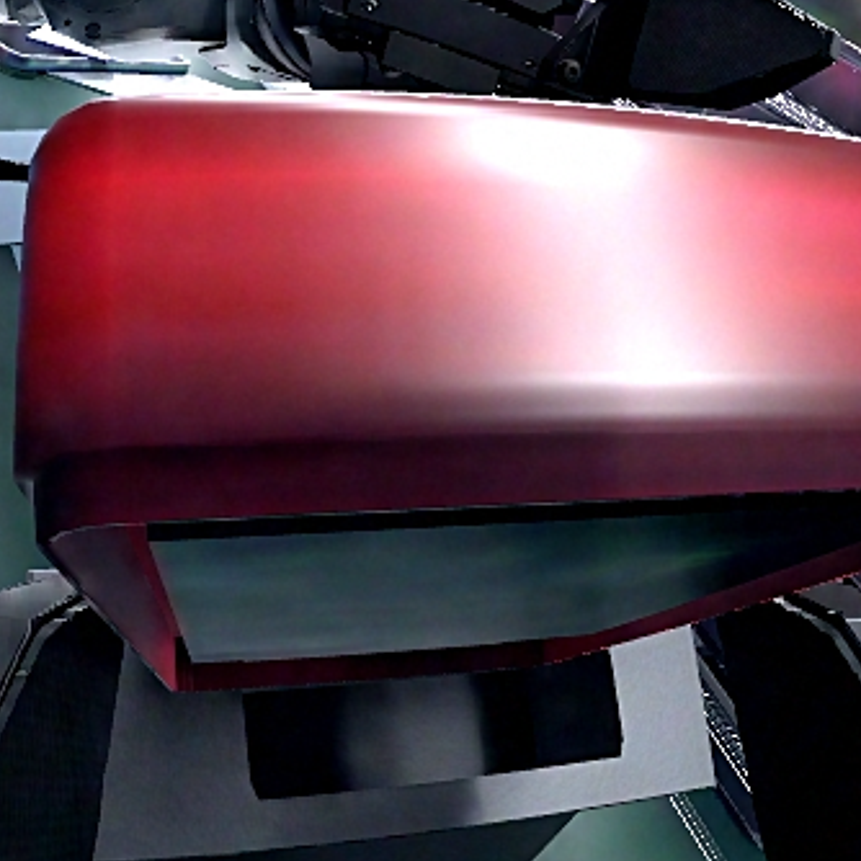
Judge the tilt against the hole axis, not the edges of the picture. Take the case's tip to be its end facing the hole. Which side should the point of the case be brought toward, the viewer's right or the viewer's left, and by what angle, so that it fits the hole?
The viewer's left, 3°
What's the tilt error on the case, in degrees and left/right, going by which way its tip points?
3° right
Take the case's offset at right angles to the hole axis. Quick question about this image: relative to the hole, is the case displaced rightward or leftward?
It's displaced leftward.
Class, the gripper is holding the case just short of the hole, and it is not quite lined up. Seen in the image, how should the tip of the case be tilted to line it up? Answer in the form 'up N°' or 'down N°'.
down 4°
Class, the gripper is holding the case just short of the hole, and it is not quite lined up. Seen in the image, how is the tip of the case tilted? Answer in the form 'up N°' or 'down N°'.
up 4°
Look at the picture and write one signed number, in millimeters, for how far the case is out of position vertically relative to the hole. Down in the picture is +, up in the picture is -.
-13.9 mm
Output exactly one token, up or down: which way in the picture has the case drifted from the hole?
up
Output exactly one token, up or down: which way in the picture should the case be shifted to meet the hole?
down
